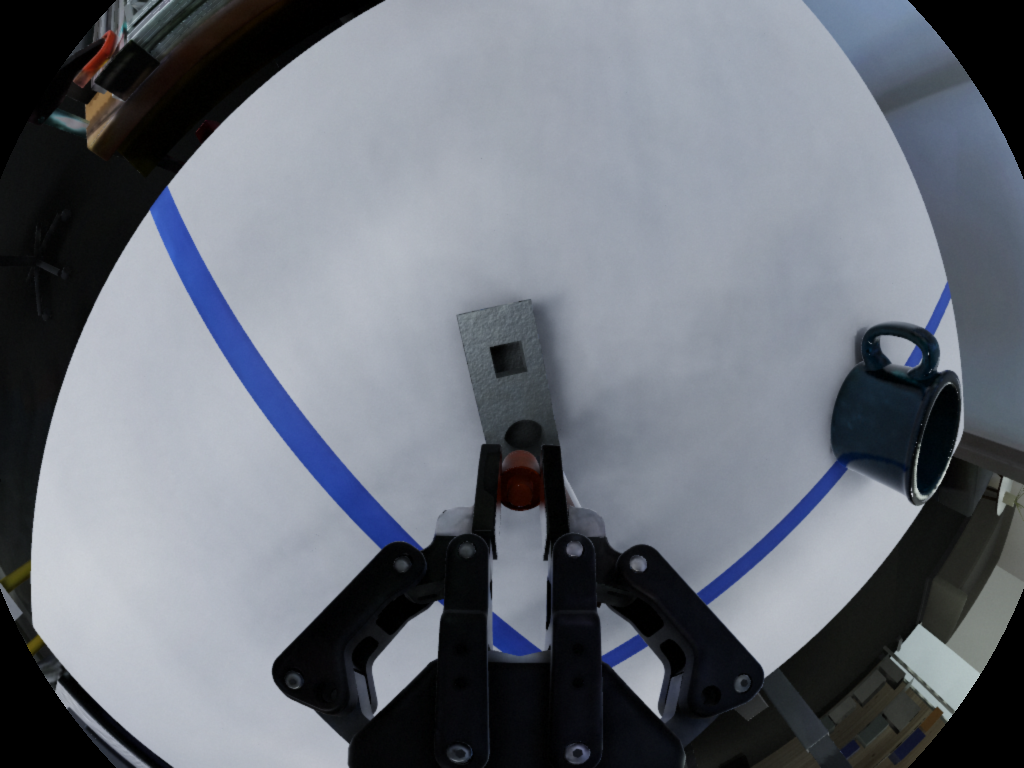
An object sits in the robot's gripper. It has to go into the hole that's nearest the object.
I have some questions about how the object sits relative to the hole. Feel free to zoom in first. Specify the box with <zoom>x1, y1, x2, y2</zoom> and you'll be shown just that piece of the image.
<zoom>480, 390, 600, 510</zoom>
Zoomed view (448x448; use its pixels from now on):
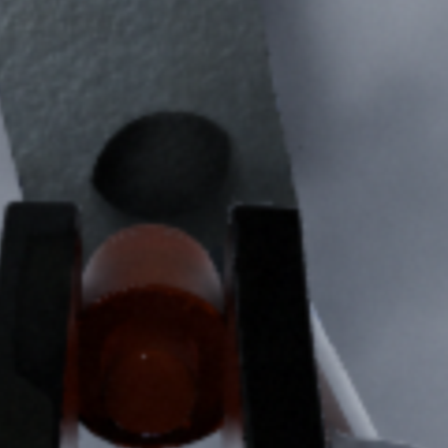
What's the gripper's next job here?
Tilt the object's tail end 5° right and 2° away from the camera, pivoting on its leading end. Move the object 5.8 mm right. Then guide it straight in.
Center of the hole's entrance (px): [171, 188]
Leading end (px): [150, 285]
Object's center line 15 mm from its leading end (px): [150, 338]
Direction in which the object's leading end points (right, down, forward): [0.02, -0.16, 0.99]
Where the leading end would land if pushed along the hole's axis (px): [130, 207]
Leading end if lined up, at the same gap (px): [198, 263]
